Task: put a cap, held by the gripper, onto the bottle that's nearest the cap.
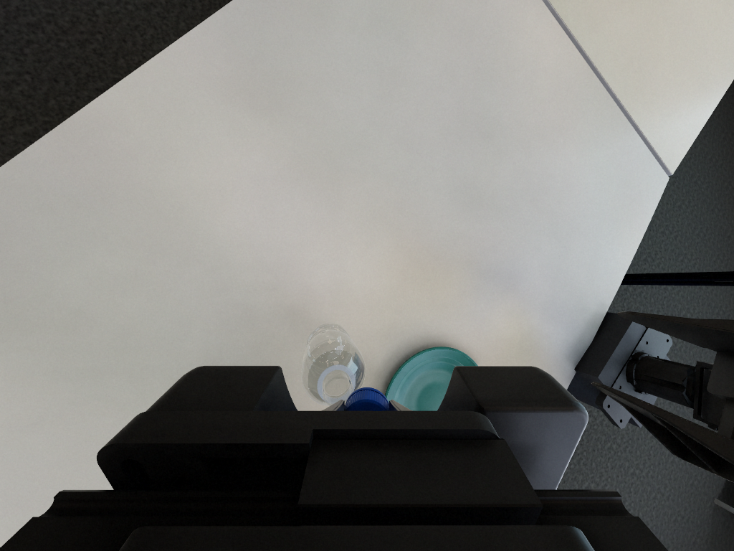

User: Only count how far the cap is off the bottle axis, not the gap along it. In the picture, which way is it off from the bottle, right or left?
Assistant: right

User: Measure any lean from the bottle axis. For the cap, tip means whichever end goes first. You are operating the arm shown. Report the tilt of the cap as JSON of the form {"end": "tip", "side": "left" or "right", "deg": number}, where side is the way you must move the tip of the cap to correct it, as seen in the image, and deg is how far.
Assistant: {"end": "tip", "side": "left", "deg": 15}

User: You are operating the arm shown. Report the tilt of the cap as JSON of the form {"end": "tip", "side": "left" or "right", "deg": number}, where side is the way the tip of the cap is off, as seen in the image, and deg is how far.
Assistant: {"end": "tip", "side": "right", "deg": 15}

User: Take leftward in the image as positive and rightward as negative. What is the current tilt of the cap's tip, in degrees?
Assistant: -15°
